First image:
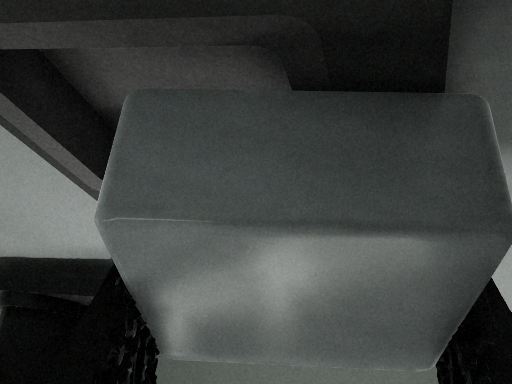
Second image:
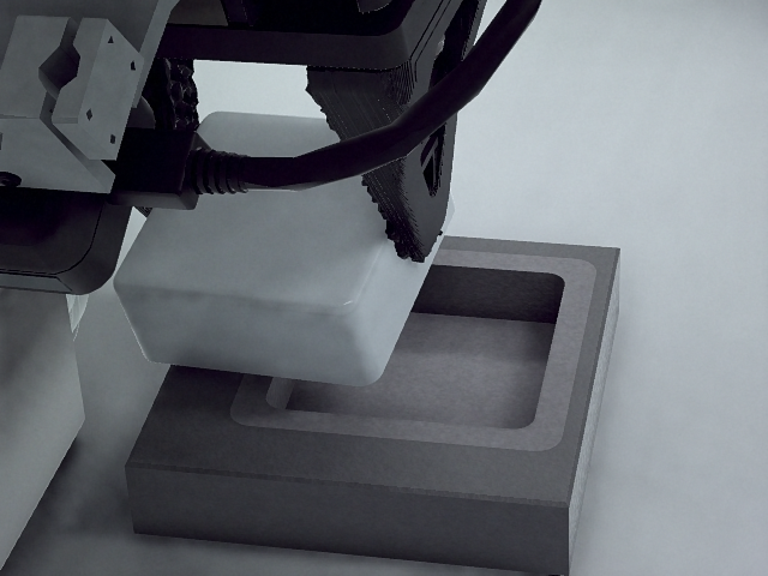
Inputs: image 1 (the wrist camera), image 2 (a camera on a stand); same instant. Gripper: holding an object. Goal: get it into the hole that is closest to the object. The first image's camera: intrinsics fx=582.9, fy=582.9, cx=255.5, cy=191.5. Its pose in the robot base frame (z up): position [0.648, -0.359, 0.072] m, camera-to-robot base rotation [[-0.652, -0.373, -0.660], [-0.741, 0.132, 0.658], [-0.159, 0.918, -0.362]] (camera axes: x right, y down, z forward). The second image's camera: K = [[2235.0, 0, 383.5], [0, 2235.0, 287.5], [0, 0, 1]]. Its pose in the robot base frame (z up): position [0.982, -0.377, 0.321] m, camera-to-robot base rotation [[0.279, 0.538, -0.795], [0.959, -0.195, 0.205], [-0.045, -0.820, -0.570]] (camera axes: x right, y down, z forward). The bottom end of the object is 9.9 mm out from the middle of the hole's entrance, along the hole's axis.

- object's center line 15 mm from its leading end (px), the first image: (298, 264)
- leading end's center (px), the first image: (299, 197)
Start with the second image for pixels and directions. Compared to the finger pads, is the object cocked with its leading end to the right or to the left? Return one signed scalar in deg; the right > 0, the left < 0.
0
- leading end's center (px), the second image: (301, 279)
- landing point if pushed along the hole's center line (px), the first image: (306, 152)
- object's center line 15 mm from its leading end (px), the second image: (284, 233)
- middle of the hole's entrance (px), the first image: (168, 135)
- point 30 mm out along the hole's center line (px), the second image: (415, 228)
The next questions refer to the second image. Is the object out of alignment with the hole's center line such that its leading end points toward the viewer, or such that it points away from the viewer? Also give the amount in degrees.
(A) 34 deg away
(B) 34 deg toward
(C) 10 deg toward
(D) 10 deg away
D
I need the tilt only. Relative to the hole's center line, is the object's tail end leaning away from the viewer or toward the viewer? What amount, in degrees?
toward, 10 deg
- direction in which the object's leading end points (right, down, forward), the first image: [0.06, -0.82, 0.57]
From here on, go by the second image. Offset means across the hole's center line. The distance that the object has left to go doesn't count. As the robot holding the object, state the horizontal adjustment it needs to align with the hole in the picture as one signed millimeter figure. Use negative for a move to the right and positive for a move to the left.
-26.4 mm
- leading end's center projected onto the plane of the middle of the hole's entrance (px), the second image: (304, 314)
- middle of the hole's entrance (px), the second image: (420, 338)
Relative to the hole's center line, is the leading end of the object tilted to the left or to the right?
right
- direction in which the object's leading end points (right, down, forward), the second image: [0.23, 0.69, 0.69]
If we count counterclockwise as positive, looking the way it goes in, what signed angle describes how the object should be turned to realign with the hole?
10°
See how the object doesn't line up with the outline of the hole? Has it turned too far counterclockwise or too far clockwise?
clockwise
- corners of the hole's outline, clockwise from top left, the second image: (320, 256), (567, 274), (531, 430), (261, 407)
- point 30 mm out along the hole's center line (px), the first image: (134, 273)
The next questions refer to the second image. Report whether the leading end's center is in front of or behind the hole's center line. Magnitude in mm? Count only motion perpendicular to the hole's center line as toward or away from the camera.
behind, 12.5 mm
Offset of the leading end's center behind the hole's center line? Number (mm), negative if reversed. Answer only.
12.5
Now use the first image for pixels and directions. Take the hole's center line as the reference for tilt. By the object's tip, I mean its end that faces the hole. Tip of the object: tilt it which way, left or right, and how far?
4° to the right
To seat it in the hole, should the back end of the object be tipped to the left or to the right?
left
